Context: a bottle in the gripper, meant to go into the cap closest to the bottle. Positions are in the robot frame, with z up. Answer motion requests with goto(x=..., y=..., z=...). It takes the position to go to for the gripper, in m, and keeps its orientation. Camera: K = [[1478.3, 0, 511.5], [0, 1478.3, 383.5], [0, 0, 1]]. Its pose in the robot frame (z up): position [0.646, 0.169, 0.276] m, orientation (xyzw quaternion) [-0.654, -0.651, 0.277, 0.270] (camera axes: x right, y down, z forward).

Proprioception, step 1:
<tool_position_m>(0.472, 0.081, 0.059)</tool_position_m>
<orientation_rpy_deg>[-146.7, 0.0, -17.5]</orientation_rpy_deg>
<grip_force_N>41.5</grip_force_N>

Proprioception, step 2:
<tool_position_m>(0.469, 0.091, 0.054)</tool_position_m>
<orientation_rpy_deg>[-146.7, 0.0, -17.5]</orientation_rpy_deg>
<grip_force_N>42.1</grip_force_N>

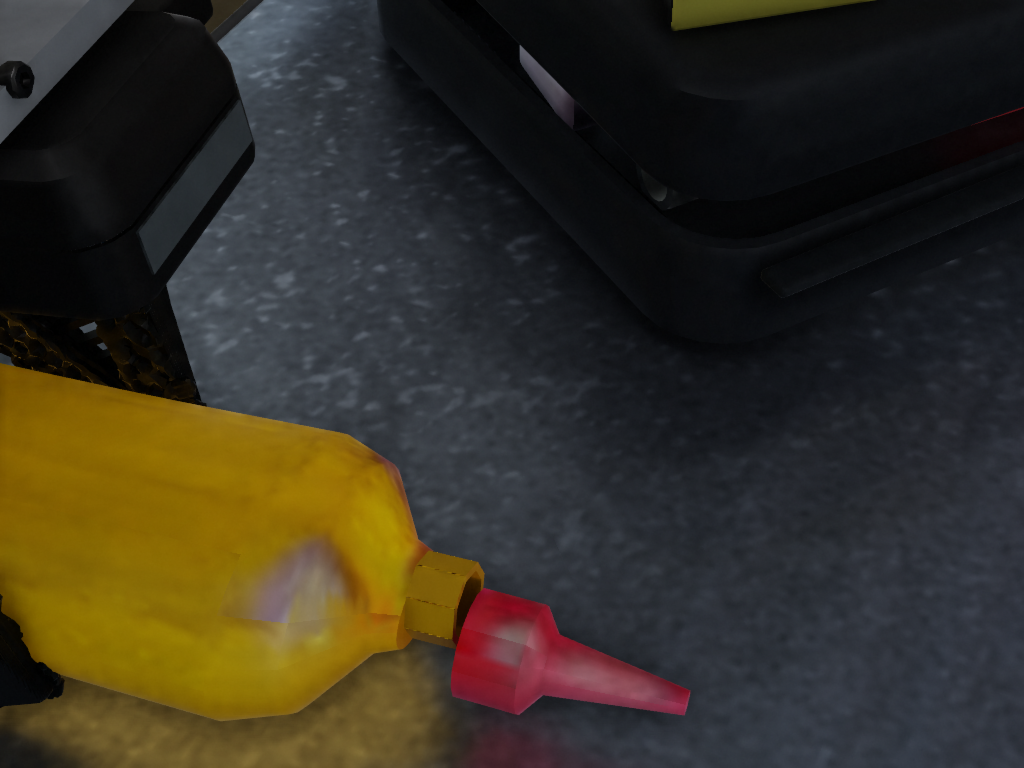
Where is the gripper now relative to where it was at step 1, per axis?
(-0.003, 0.010, -0.005)
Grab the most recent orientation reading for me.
[-146.7, 0.0, -17.5]
